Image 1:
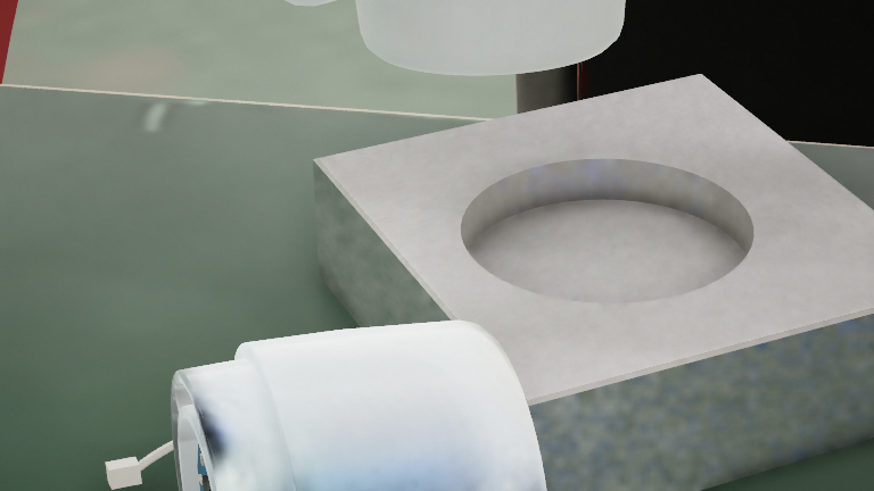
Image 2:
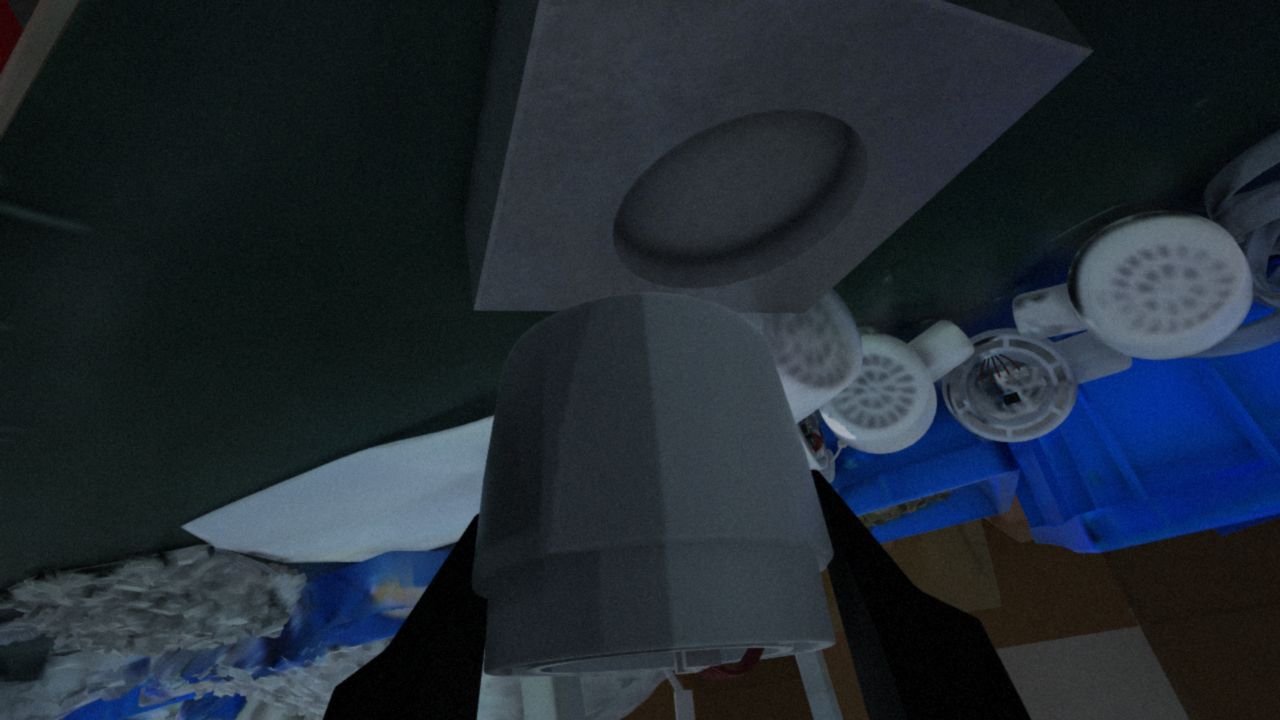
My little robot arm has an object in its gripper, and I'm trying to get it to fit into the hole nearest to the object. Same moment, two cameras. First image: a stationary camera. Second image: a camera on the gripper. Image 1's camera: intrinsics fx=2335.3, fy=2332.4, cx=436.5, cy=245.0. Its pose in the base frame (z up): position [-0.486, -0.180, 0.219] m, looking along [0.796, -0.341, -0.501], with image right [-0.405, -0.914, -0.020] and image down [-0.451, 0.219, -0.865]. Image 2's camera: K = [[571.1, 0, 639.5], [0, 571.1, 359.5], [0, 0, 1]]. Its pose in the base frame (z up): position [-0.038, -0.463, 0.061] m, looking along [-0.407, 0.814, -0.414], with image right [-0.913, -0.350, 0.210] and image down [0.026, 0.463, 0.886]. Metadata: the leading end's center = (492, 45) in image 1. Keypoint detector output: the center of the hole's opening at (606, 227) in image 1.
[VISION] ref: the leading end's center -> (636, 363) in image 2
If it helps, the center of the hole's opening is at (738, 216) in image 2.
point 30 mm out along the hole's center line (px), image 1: (609, 96)
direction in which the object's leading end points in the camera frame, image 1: [0.04, 0.94, 0.35]
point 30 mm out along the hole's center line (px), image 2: (778, 325)
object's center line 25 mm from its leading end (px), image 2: (645, 478)
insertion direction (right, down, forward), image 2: [-0.21, -0.89, 0.41]
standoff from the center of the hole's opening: 31.8 mm
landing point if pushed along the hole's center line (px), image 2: (608, 241)
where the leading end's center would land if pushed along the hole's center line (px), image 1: (493, 179)
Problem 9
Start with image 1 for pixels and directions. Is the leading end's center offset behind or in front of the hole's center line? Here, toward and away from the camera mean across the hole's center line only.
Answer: behind
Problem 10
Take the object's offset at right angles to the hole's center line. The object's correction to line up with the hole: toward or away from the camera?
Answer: Toward
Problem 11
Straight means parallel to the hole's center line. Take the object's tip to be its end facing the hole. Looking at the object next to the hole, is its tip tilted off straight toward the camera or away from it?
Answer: Its tip is tilted off toward the camera.
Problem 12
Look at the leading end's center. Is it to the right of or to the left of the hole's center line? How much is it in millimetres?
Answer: 23.8 mm left
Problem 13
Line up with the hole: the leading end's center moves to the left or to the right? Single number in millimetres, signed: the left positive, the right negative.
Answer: -23.8
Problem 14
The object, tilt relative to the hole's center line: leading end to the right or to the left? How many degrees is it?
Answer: 2 deg right
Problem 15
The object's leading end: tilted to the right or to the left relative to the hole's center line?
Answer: right
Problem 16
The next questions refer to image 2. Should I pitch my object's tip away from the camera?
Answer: No.
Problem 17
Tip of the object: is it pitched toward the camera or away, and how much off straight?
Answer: Away, 8°
